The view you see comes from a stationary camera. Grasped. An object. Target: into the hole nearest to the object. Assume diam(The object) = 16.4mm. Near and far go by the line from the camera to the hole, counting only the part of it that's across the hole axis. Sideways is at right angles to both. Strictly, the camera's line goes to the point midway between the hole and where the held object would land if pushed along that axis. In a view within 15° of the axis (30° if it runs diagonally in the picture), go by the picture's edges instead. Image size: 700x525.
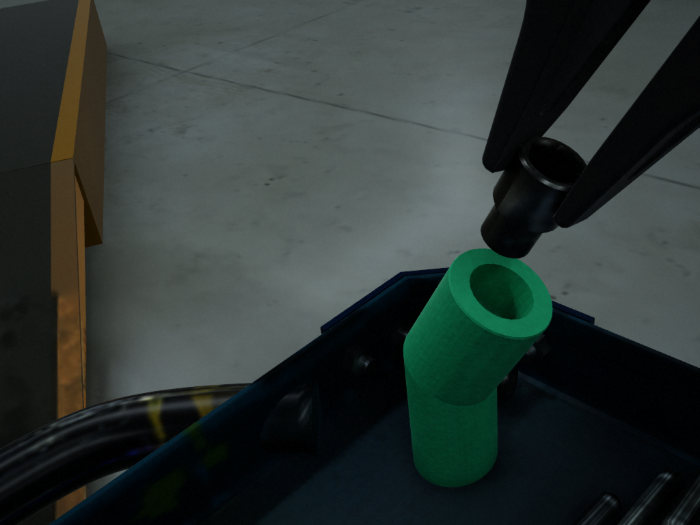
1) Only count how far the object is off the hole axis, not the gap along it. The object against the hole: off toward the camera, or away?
toward the camera

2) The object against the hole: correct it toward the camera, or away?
away

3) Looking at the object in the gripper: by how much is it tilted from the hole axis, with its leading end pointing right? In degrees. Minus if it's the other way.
1
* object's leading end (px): [504, 239]
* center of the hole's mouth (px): [501, 290]
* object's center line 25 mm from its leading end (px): [555, 161]
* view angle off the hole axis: 48 degrees
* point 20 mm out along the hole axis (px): [539, 240]
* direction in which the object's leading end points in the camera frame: [-0.28, 0.63, 0.72]

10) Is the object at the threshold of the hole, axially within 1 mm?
no
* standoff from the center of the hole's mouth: 19.6 mm
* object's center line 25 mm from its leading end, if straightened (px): [557, 161]
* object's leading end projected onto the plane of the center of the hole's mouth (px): [470, 290]
